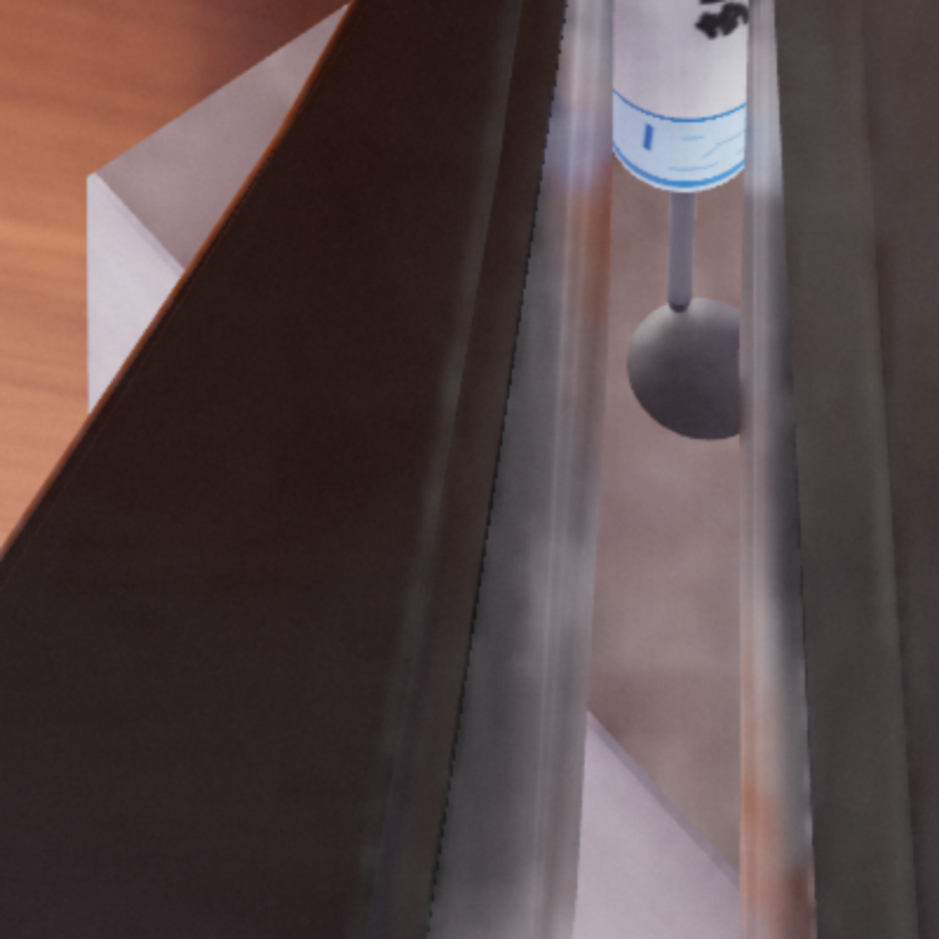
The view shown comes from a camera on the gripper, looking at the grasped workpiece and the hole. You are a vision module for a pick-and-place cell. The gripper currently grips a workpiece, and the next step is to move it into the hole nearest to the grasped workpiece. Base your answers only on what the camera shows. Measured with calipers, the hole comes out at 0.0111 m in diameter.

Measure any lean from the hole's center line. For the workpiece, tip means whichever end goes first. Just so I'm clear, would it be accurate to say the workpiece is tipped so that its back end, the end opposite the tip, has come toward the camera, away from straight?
Yes
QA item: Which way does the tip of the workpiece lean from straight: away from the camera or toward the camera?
The tip leans 4° away from the camera.
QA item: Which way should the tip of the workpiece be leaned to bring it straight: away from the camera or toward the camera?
The tip should be leaned 4° toward the camera.
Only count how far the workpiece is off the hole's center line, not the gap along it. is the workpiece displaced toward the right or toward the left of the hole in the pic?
toward the left
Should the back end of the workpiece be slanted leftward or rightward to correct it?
It should be slanted rightward.
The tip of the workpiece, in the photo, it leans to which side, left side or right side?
right
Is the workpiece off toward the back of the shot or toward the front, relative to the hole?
Toward the front
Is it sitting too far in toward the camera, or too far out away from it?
Too far in toward the camera
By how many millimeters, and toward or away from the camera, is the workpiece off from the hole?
4.0 mm toward the camera.
